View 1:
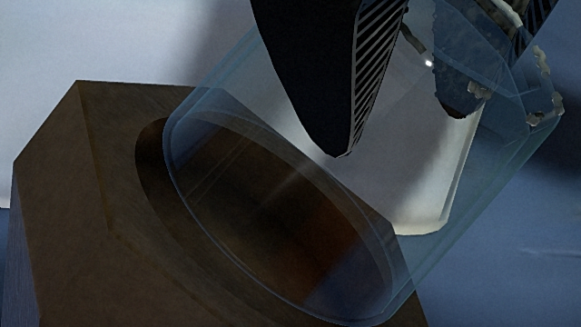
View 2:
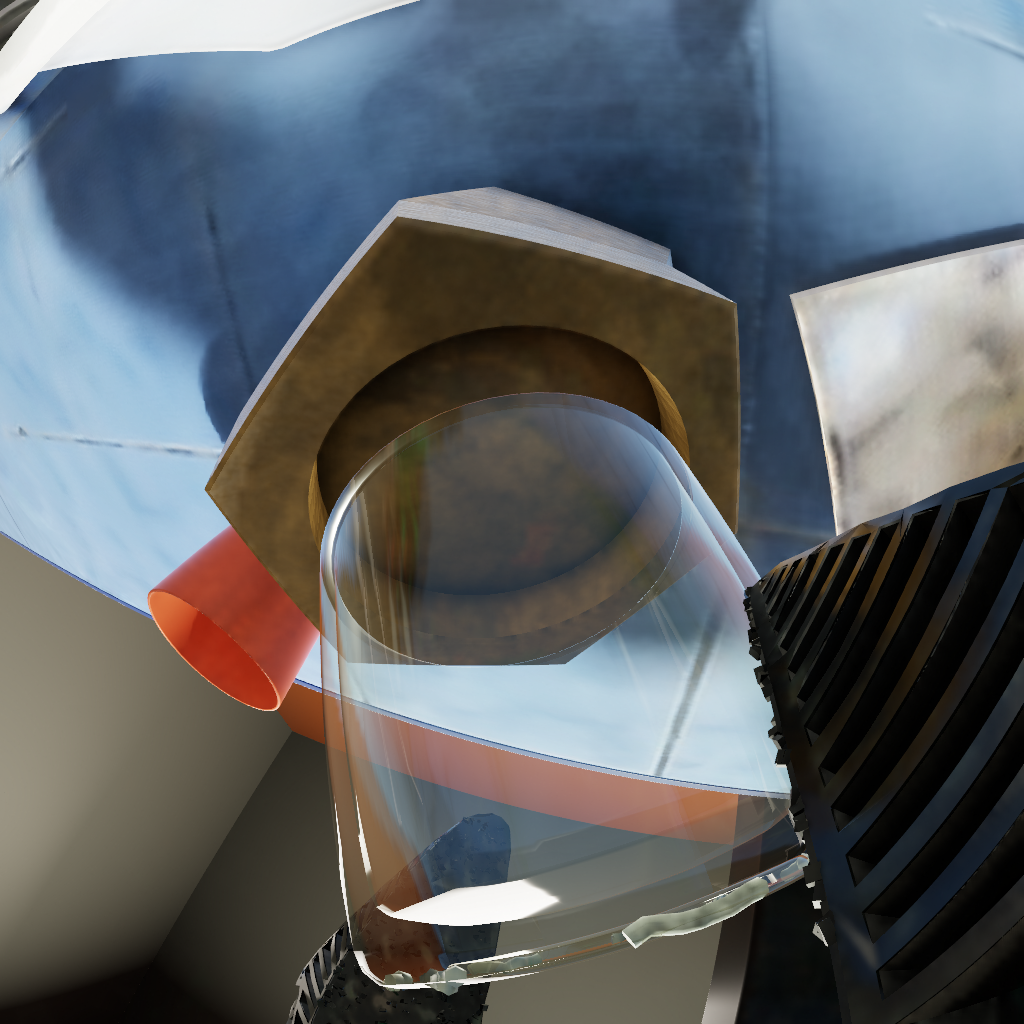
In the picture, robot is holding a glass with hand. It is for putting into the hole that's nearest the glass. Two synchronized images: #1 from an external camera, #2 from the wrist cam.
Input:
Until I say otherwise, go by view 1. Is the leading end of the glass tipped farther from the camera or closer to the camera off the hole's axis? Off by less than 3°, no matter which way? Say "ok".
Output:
ok
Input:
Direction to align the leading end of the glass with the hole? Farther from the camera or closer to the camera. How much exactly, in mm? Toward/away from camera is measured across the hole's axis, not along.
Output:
5.0 mm farther
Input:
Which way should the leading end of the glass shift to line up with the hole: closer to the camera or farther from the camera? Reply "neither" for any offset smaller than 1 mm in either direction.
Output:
Farther
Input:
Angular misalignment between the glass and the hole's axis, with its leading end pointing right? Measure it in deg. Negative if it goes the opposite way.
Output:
-2
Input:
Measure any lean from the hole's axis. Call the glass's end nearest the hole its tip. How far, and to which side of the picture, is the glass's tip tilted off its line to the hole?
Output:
2° to the left
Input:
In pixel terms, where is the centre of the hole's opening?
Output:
(263, 226)
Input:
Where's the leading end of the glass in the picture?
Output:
(283, 213)
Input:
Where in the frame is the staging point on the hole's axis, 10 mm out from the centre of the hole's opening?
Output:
(287, 198)
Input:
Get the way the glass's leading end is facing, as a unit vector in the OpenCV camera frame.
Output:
[-0.60, 0.67, 0.43]
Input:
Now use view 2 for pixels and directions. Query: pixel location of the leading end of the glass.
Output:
(516, 565)
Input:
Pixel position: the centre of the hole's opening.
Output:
(509, 516)
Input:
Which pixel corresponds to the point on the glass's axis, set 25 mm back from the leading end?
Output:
(550, 673)
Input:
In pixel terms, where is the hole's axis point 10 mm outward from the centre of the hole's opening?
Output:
(519, 550)
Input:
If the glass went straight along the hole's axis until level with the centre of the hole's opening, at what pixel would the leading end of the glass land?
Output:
(508, 535)
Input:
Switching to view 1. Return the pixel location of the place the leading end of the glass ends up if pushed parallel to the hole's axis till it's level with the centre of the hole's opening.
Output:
(262, 237)
